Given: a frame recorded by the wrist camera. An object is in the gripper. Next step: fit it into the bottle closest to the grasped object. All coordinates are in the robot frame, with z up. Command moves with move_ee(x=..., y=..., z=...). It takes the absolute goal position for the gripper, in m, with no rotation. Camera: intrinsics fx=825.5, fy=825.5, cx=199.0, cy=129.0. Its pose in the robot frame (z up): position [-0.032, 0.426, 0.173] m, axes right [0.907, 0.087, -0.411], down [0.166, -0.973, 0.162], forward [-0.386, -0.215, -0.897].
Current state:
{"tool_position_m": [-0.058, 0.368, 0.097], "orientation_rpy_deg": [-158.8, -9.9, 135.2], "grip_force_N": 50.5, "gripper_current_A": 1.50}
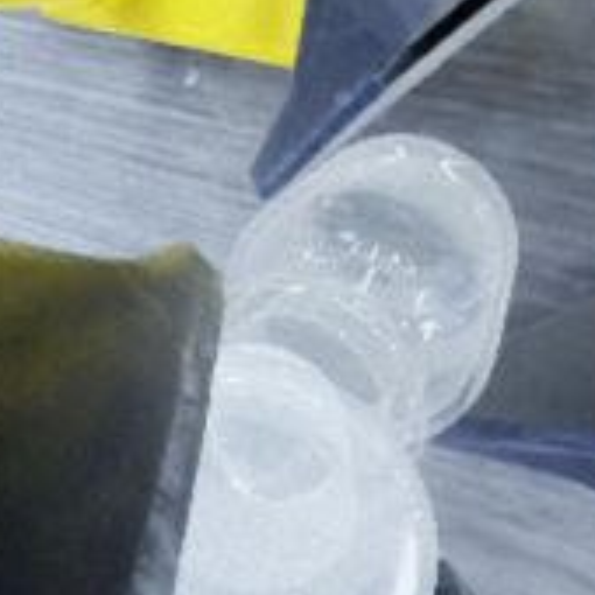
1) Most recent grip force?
50.5 N
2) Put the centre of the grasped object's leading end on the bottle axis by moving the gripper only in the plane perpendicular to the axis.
move_ee(x=-0.056, y=0.368, z=0.097)
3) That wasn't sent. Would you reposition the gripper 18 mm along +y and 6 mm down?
move_ee(x=-0.058, y=0.386, z=0.091)
